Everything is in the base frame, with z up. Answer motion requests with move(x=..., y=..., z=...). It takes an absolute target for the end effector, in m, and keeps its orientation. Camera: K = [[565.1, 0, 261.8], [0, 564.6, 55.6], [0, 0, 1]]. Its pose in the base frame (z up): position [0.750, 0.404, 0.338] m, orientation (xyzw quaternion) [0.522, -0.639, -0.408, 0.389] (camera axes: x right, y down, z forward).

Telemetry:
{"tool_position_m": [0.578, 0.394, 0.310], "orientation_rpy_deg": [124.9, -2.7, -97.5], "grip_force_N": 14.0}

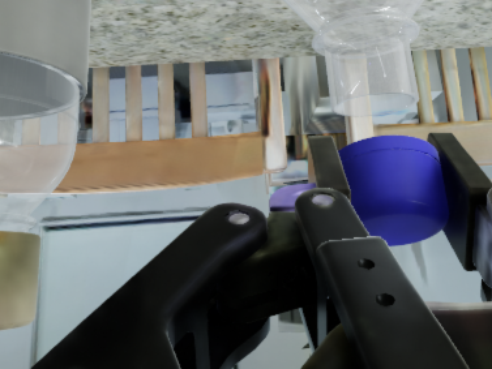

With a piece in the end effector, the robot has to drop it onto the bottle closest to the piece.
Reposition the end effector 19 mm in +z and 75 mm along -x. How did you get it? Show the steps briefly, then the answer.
Now at [0.578, 0.394, 0.310]
Move by [-0.075, 0.000, 0.019]
x: 0.578 - 0.075 = 0.503
y: 0.394 + 0.000 = 0.394
z: 0.310 + 0.019 = 0.329
Answer: move(x=0.503, y=0.394, z=0.329)
